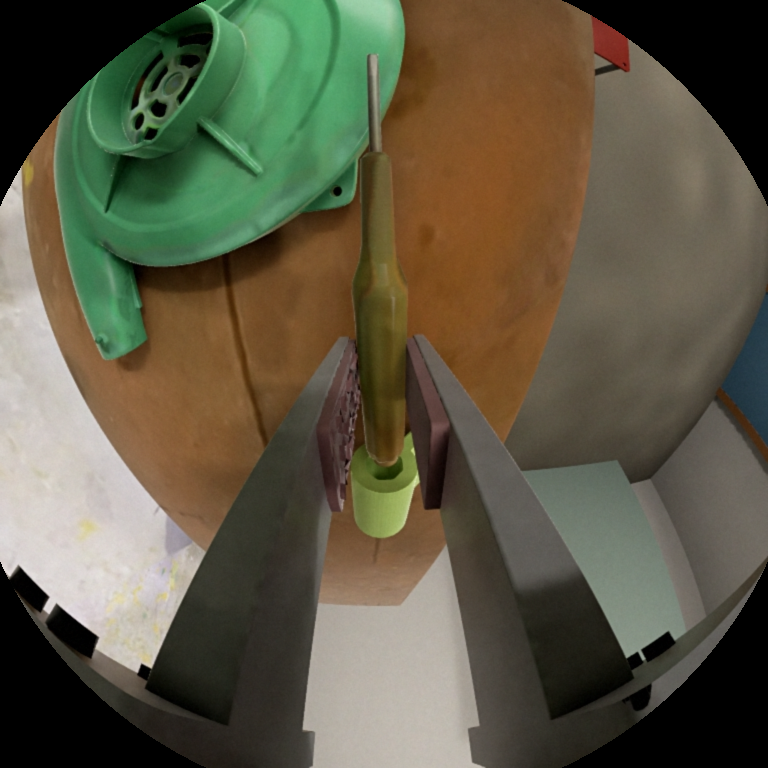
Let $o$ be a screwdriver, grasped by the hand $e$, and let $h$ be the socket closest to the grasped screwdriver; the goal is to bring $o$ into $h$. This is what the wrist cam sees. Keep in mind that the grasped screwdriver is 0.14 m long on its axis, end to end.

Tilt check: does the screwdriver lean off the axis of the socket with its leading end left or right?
right
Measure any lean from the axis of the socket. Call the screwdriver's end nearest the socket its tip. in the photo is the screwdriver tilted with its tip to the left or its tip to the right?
right
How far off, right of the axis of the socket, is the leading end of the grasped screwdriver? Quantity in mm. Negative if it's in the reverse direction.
0.3
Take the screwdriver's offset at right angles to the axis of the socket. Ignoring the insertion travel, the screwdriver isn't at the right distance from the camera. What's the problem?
It's too close to the camera.
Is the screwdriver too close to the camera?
Yes.
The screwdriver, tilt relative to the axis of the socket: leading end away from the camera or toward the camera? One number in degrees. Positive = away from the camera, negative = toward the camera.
-6
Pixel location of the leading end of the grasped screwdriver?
(385, 460)
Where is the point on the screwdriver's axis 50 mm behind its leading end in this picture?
(381, 346)
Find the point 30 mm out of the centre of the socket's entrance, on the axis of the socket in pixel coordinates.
(388, 415)
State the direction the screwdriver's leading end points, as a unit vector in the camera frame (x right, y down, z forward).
[0.03, 0.84, 0.54]
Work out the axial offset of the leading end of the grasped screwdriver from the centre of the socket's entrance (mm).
8.1 mm
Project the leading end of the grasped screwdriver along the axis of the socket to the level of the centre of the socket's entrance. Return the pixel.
(384, 471)
